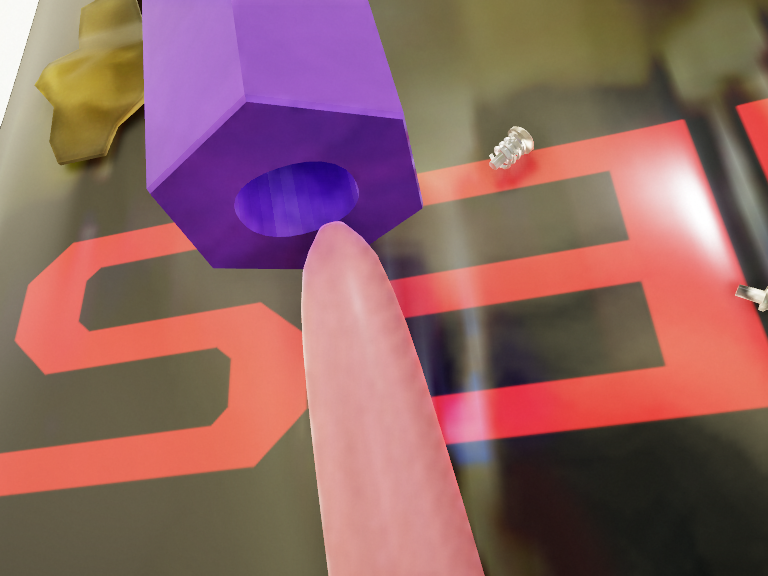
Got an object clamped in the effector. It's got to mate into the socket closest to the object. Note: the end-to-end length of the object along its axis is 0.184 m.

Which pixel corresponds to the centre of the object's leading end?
(332, 228)
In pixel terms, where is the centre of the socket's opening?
(297, 201)
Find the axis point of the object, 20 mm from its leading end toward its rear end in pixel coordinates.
(377, 437)
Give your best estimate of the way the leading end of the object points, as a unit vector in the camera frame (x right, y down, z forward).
[-0.21, -0.89, 0.41]
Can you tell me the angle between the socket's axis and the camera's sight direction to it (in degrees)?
51 degrees
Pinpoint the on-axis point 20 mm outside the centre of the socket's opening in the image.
(330, 383)
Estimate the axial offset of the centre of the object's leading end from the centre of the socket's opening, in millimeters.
5 mm
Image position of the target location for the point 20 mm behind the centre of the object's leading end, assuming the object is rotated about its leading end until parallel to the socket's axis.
(375, 431)
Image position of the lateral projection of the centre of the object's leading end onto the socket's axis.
(305, 245)
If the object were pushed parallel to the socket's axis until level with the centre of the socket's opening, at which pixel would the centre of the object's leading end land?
(323, 184)
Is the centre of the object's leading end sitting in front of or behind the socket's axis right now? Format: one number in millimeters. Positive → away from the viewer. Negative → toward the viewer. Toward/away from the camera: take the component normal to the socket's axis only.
-2
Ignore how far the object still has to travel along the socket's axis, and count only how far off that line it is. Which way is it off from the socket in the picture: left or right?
Right
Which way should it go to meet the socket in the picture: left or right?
Left
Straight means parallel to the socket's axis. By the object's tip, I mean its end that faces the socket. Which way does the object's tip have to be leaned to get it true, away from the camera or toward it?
Away
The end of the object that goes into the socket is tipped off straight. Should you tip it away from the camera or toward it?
away
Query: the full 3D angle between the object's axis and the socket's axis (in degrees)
6 degrees
